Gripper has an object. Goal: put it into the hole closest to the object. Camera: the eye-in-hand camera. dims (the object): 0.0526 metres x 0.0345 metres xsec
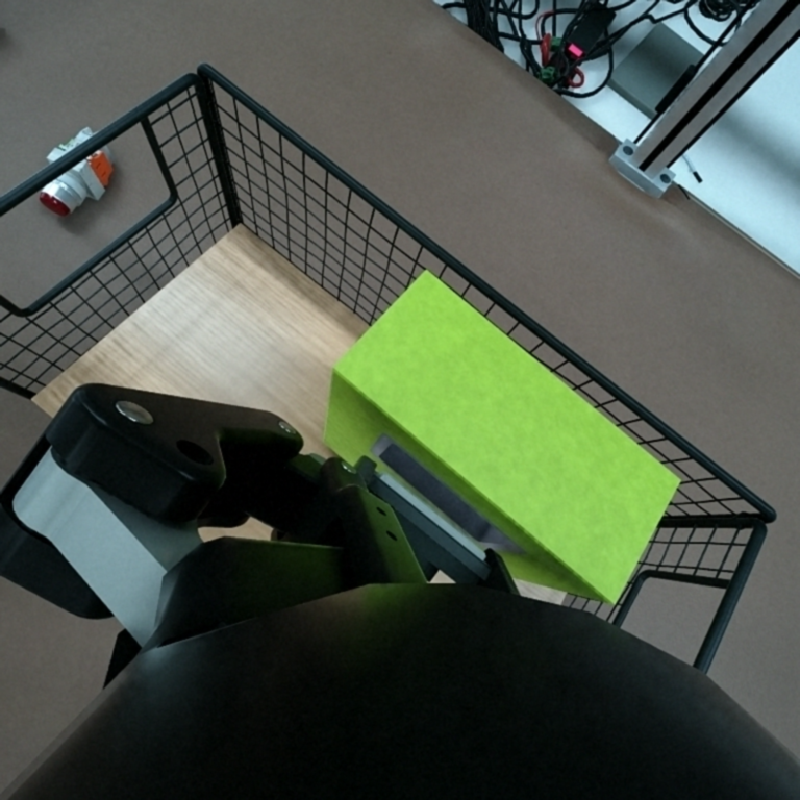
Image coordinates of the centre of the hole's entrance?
[439, 496]
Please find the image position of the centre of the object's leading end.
[430, 507]
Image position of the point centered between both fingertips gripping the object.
[414, 525]
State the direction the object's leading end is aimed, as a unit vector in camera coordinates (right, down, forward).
[0.62, -0.77, 0.12]
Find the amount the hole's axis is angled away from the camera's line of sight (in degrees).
78°
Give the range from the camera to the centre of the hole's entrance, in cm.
17.1 cm
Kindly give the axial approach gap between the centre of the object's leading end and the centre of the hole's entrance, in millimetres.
6.1 mm
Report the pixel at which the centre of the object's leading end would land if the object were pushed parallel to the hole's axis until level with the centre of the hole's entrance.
[440, 494]
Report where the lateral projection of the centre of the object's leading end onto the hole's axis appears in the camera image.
[429, 509]
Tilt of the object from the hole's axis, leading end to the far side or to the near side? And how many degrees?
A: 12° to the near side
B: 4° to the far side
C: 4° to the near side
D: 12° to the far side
A
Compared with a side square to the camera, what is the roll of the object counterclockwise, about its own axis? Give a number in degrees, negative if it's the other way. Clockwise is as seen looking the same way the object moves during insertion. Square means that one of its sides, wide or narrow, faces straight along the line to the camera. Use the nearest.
-12
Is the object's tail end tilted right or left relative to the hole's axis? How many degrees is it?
left, 1°
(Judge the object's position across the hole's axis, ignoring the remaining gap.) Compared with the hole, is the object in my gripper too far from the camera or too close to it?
It's too close to the camera.
